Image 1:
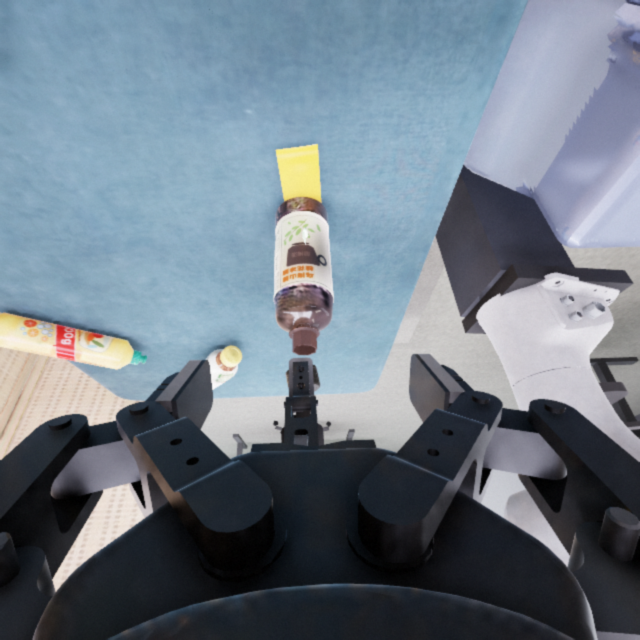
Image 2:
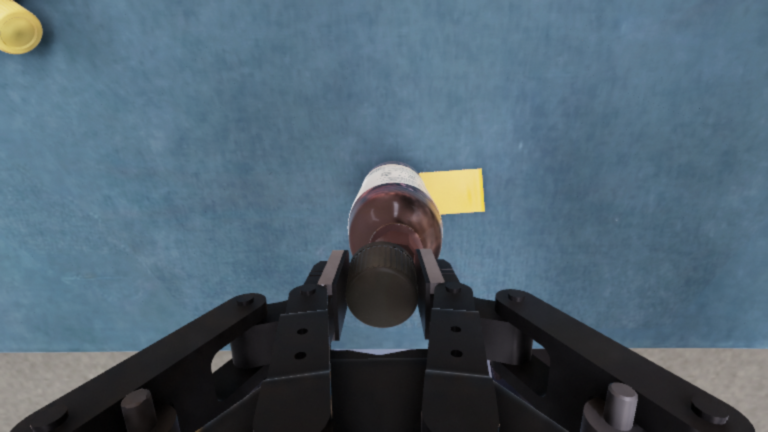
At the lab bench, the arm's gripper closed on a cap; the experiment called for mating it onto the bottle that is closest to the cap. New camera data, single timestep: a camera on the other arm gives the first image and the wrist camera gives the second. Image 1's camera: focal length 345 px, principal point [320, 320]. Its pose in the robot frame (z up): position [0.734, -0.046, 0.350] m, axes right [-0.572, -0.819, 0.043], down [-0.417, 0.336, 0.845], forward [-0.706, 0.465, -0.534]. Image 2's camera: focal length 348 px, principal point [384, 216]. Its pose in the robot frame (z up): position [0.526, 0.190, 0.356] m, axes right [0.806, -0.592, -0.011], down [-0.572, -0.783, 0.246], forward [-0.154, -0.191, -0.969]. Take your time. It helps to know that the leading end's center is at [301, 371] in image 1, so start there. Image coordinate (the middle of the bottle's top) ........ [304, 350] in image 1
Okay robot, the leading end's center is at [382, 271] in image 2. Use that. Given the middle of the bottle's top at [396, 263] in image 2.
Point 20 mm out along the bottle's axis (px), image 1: [304, 368]
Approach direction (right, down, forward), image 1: [-0.04, -0.84, 0.53]
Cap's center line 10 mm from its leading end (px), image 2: [382, 285]
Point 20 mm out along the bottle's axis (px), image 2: [397, 280]
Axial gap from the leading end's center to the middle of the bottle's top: 19.2 mm
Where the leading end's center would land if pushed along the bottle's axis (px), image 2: [383, 256]
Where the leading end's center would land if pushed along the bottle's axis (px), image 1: [300, 353]

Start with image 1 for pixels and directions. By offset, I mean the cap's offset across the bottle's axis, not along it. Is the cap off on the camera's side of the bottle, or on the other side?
the other side

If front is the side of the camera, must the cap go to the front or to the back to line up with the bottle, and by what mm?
To the front, 6.5 mm.

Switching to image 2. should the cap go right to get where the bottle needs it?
yes

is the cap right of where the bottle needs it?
no
